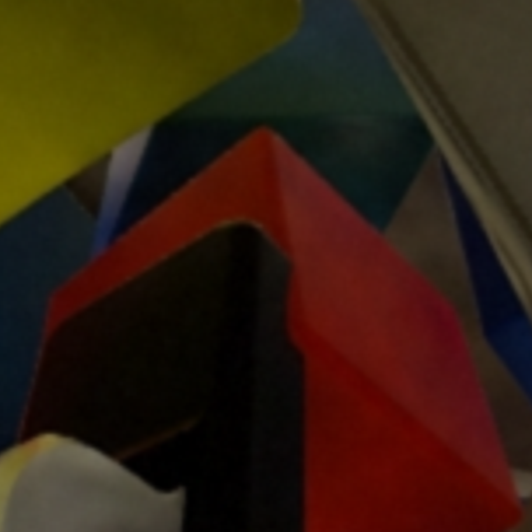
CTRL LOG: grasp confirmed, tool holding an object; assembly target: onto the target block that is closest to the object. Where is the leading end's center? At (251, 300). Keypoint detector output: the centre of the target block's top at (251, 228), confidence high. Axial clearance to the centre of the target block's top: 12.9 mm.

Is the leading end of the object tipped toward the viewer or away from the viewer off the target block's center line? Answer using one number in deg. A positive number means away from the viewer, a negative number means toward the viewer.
-0.4
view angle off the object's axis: 39.8°
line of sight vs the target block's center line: 35.5°
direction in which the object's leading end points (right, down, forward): [-0.04, -0.66, 0.75]
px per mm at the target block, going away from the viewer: 7.4
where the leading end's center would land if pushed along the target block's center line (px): (251, 225)
